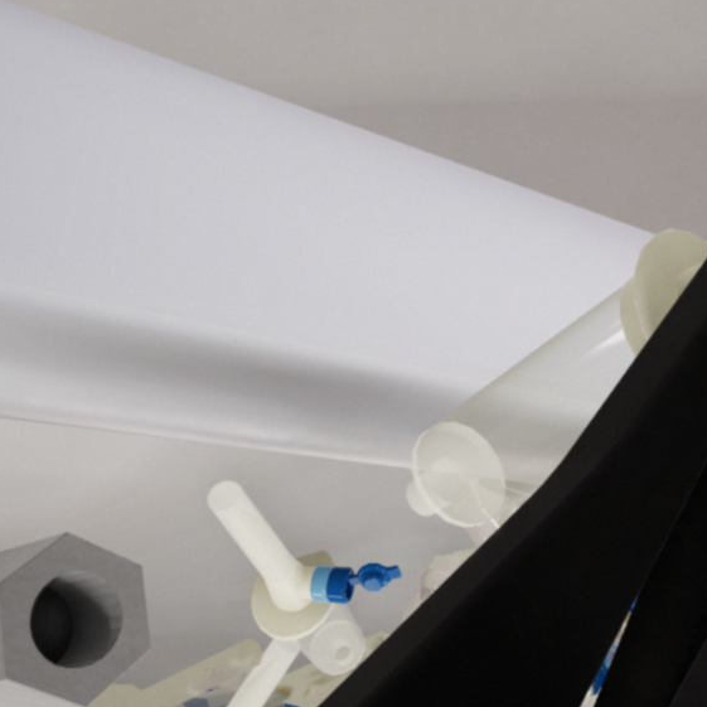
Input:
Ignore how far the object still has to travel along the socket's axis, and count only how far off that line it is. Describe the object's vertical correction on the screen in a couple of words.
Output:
Move it down
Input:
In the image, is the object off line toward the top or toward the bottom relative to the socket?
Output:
Toward the top
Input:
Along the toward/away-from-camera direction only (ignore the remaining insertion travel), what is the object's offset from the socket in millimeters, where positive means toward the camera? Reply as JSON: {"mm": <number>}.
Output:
{"mm": -2}
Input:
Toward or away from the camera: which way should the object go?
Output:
Toward the camera
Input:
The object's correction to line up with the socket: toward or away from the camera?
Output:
Toward
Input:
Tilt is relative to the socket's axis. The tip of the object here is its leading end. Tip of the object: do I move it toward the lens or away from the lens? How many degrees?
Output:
Toward the lens, 3°
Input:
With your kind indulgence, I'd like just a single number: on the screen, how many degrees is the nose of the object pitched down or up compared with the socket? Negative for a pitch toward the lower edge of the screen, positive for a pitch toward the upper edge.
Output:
-13°
